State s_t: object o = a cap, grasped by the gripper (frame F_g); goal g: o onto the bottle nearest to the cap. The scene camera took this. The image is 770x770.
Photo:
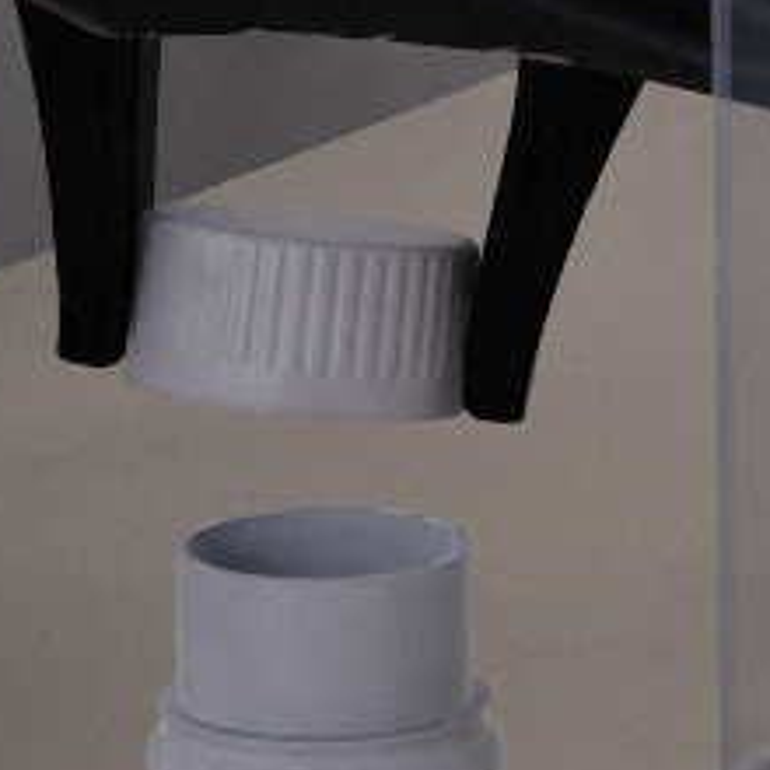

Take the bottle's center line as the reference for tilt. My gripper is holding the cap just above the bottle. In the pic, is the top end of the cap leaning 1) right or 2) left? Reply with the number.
1

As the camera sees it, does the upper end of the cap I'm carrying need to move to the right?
No

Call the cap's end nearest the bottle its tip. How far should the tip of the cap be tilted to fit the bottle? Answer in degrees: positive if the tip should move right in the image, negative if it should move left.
+6.3°

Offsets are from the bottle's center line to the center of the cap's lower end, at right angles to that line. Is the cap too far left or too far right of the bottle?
left

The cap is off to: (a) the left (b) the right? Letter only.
a

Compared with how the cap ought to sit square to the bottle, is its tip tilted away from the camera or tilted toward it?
Toward it

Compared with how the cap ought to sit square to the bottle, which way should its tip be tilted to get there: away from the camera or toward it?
Away from the camera

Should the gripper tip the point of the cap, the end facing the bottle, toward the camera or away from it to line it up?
Away from it

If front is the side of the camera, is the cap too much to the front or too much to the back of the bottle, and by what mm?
Too much to the back, 3 mm.

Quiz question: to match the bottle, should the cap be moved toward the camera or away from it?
Toward it
